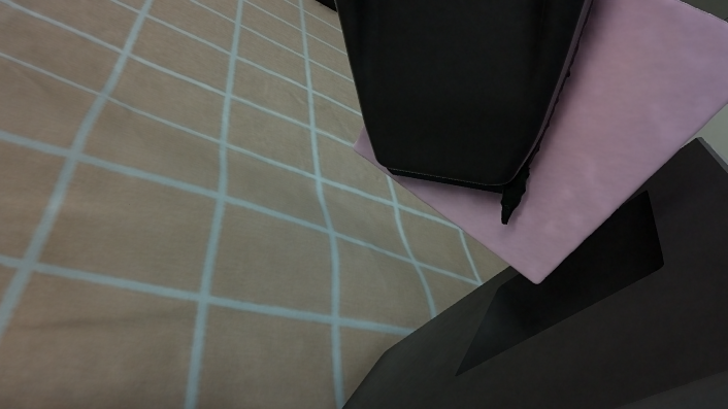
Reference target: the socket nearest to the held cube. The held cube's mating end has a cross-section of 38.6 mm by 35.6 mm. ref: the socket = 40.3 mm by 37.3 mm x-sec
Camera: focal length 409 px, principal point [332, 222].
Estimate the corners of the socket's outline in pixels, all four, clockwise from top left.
[497, 288], [647, 188], [665, 266], [454, 377]

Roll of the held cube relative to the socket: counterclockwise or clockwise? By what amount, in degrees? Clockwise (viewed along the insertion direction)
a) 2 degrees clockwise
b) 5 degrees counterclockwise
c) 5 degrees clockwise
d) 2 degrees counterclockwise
a

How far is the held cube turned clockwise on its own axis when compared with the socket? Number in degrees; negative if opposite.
2

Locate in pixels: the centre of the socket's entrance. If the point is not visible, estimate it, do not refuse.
[553, 280]

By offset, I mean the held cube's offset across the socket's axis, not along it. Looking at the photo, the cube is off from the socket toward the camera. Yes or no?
Yes

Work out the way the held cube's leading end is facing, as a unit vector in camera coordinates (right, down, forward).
[0.73, 0.62, -0.28]

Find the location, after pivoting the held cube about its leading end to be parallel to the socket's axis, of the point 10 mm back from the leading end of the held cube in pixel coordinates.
[590, 120]

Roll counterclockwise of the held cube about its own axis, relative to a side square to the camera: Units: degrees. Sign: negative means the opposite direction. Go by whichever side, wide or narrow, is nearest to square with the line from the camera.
-10

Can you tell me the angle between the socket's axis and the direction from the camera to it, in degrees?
74 degrees

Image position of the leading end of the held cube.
[638, 163]

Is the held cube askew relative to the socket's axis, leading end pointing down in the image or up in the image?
Up

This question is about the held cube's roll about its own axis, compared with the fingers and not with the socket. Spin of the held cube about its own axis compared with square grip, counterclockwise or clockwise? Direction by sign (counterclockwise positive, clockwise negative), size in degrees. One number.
1

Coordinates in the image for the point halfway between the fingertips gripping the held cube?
[492, 151]

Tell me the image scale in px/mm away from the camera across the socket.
1.6

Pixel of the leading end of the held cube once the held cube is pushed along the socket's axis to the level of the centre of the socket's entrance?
[685, 205]

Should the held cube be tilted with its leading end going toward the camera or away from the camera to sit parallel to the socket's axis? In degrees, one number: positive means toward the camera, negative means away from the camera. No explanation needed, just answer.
-5

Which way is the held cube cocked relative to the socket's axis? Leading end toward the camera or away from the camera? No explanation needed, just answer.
Toward
